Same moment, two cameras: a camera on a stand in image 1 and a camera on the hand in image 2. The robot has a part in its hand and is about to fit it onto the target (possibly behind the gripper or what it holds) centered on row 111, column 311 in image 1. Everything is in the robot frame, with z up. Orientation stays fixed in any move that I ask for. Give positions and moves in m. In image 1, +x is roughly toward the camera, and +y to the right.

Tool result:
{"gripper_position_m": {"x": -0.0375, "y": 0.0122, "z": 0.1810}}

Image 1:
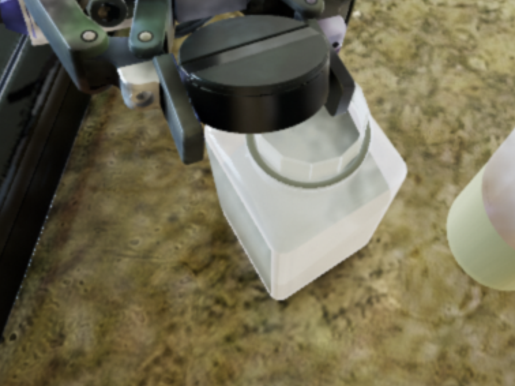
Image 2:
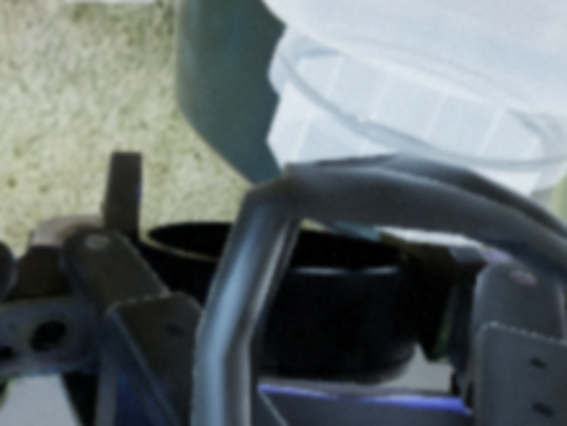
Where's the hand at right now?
{"x": -0.0375, "y": 0.0122, "z": 0.1810}
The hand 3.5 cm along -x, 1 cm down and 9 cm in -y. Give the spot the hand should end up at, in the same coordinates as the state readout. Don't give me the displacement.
{"x": -0.0725, "y": -0.0778, "z": 0.1710}
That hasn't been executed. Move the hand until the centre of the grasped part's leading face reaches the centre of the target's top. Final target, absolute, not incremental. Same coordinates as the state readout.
{"x": -0.0405, "y": 0.0339, "z": 0.1651}
